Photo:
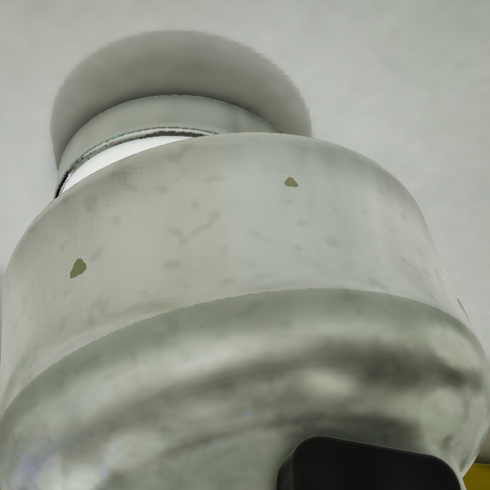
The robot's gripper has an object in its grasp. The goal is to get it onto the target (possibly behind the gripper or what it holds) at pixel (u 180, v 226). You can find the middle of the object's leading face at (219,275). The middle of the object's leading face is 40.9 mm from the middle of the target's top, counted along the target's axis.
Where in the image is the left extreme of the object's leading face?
(10,294)

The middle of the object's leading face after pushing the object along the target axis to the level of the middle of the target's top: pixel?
(222,129)

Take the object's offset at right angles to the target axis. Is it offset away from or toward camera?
Toward

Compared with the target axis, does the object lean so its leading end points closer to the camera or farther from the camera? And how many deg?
Closer, 1°

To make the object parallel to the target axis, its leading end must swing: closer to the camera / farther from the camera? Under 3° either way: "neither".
neither

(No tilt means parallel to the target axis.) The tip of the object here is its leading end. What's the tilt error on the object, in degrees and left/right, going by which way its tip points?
10° left

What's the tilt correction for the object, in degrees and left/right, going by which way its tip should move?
10° right

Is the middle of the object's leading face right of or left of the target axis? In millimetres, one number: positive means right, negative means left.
+8.8
